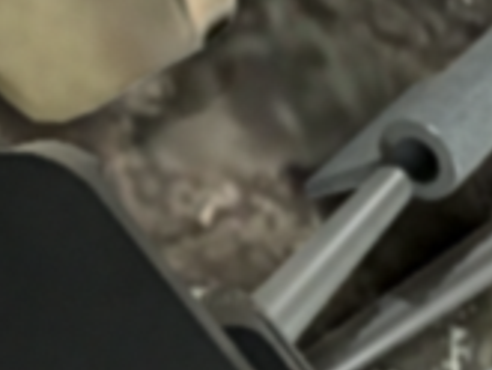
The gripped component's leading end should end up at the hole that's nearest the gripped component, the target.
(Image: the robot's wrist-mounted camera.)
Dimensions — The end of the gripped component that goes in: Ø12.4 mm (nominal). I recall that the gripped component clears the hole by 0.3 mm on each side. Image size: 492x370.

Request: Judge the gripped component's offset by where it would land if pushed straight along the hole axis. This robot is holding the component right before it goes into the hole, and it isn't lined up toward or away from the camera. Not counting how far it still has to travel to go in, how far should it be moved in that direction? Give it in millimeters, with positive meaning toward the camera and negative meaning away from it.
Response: +5.6 mm
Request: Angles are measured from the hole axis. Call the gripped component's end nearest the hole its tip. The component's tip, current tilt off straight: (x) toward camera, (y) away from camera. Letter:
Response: y
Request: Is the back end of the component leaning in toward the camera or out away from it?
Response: toward
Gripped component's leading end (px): (394, 182)
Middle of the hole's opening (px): (416, 160)
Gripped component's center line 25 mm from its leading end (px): (341, 241)
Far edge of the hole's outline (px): (403, 173)
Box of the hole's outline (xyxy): [393, 136, 440, 184]
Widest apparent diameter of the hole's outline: 55 px
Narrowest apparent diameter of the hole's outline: 37 px
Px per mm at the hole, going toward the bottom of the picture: 4.2
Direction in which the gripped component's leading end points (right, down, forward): [0.58, -0.65, 0.49]
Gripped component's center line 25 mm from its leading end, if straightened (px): (332, 243)
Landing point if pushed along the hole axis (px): (405, 172)
